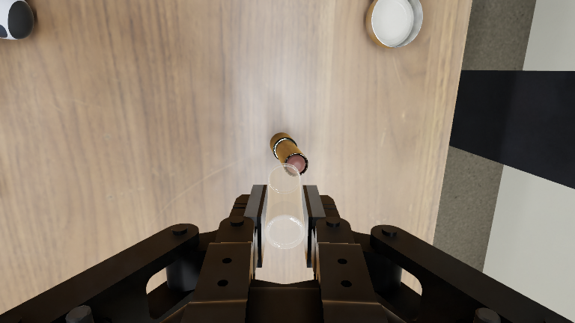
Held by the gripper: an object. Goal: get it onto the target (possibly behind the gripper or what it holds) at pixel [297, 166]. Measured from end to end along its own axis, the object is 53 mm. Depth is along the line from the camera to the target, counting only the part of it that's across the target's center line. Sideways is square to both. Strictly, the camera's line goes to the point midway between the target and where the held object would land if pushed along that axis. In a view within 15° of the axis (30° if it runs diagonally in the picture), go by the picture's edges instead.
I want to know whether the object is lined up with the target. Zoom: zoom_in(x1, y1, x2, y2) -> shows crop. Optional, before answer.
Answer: zoom_in(230, 120, 330, 220)
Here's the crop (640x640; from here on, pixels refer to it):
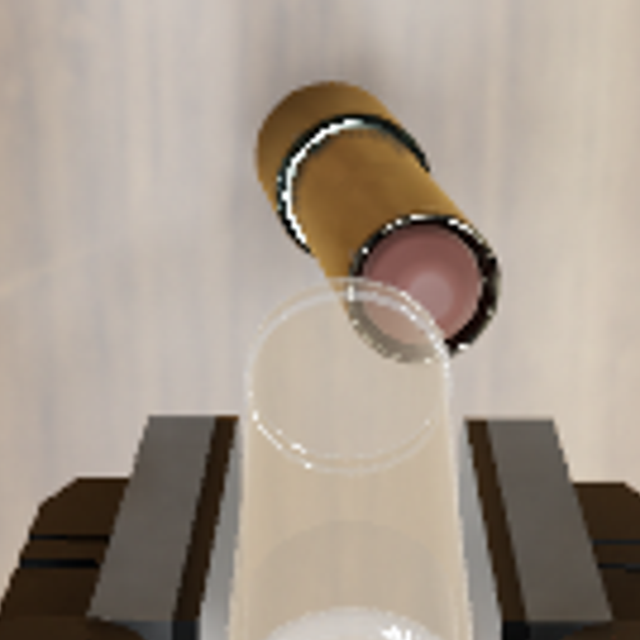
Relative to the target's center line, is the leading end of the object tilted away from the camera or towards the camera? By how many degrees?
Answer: towards, 2.3°
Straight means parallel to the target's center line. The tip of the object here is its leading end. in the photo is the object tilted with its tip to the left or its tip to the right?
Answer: right
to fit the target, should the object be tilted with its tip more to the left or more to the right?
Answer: left
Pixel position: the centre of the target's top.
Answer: (430, 298)
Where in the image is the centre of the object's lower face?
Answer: (347, 369)
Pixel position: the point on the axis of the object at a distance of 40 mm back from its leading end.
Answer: (349, 619)
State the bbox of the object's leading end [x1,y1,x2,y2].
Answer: [246, 277, 448, 458]
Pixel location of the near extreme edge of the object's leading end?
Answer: (296, 289)
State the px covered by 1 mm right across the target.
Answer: 10.8
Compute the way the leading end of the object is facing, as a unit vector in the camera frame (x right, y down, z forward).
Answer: [-0.01, -0.40, 0.92]
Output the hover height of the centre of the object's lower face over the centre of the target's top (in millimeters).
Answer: 8.1 mm
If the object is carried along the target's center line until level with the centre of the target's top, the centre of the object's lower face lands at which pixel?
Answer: (333, 342)
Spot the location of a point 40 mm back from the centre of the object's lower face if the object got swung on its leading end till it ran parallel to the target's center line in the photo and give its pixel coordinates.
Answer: (439, 548)
